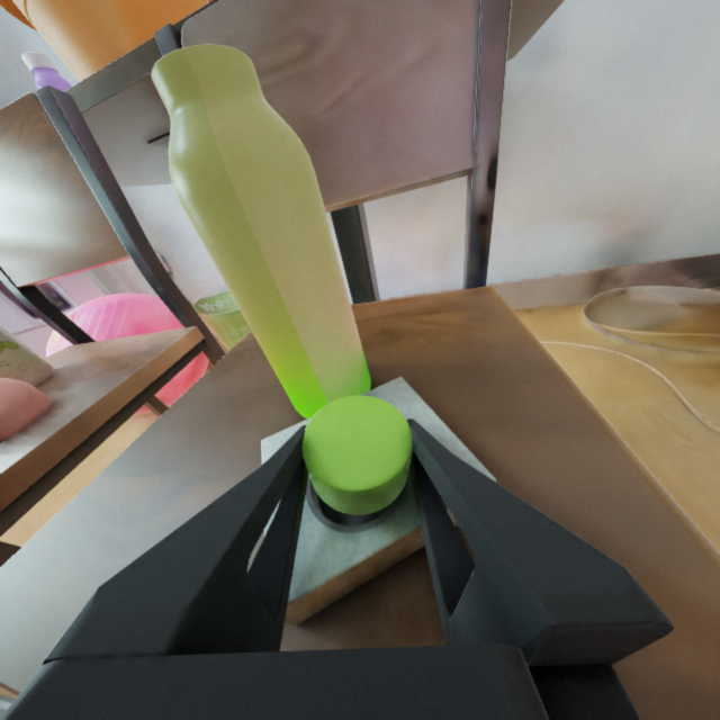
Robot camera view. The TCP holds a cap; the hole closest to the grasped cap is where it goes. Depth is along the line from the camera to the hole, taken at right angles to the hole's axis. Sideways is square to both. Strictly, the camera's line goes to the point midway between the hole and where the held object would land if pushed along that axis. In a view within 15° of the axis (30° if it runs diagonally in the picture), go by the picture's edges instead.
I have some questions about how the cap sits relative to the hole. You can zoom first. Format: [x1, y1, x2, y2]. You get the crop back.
[270, 360, 450, 540]
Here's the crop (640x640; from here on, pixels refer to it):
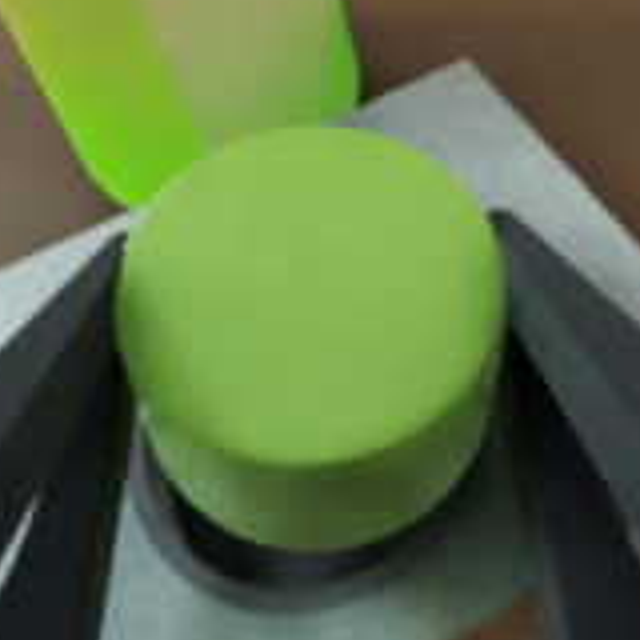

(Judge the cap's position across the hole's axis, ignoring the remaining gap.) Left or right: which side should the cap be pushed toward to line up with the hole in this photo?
left

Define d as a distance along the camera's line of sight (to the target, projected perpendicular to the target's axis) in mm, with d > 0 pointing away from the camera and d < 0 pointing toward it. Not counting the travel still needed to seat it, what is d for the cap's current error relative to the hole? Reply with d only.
-1.9

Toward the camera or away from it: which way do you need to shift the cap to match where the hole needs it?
Away

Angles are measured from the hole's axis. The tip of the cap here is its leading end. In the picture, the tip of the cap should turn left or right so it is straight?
right

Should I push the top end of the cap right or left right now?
Left
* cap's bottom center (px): (317, 357)
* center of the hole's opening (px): (303, 390)
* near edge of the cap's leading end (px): (395, 534)
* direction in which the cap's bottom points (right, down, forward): [0.04, 0.81, 0.59]
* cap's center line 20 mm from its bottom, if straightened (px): (282, 273)
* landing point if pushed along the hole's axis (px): (330, 389)
